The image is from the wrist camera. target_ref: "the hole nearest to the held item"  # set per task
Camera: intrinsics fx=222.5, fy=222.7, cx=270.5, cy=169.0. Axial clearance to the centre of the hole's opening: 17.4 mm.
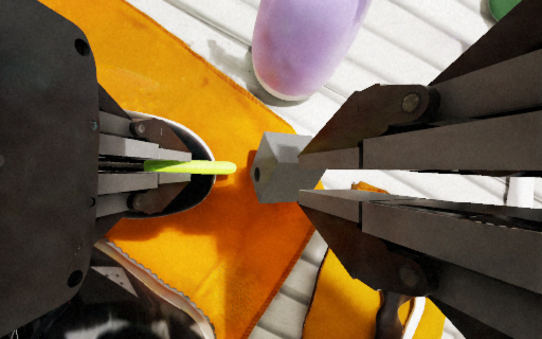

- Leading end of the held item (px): (235, 168)
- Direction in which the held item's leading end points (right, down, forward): [0.90, 0.03, 0.44]
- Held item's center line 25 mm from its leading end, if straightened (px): (203, 167)
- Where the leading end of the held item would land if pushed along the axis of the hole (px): (255, 168)
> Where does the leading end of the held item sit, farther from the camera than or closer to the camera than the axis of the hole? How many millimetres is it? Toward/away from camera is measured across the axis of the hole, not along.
Unclear from this view: probably between 2 mm closer and 9 mm farther. A closer look or another angle would help.
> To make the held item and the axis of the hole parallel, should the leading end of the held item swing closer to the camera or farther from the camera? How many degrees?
1° closer
